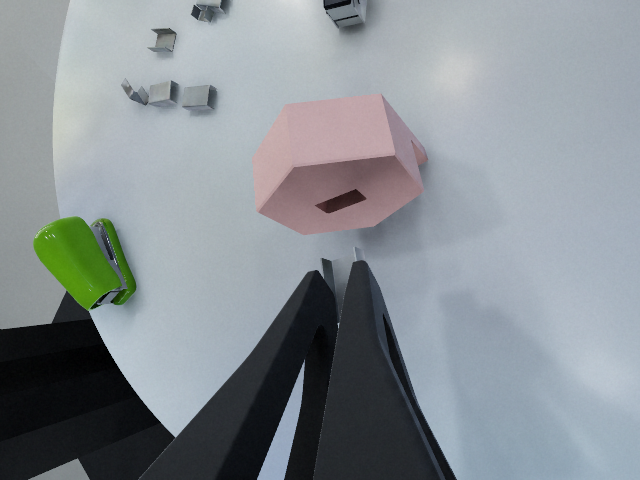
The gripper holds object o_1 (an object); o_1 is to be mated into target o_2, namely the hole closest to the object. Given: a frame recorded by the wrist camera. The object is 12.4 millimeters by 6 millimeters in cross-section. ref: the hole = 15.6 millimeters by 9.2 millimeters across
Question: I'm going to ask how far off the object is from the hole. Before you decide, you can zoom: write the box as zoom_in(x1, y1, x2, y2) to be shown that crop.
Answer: zoom_in(240, 130, 410, 300)
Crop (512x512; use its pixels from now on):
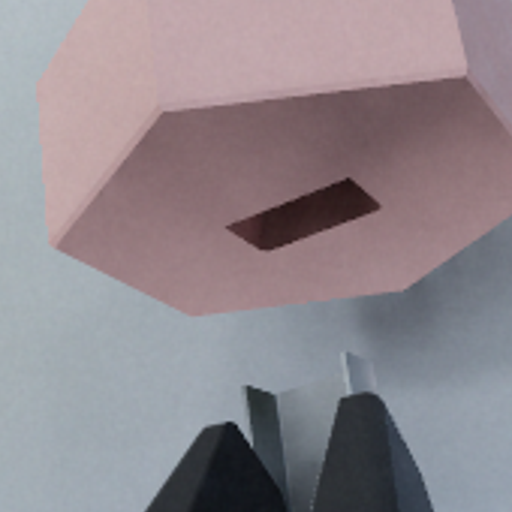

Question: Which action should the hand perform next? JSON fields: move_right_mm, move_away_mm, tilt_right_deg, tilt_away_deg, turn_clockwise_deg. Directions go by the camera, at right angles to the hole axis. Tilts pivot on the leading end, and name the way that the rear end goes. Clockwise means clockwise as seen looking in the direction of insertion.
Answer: {"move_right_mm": 2.4, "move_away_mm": 5.2, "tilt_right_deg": 1, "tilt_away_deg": -1, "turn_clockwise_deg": 6}

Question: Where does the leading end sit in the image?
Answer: [307, 374]

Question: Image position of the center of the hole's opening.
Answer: [304, 217]

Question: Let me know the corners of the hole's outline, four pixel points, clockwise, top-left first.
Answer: [224, 227], [349, 177], [384, 208], [264, 253]

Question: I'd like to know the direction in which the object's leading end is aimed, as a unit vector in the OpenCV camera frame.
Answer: [-0.12, -0.93, 0.35]

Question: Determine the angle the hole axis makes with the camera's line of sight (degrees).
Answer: 63

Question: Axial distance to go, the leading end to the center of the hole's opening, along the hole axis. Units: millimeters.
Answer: 20 mm

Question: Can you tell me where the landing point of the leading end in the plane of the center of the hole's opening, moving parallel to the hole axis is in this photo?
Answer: [279, 199]

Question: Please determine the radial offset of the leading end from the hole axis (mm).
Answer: 6
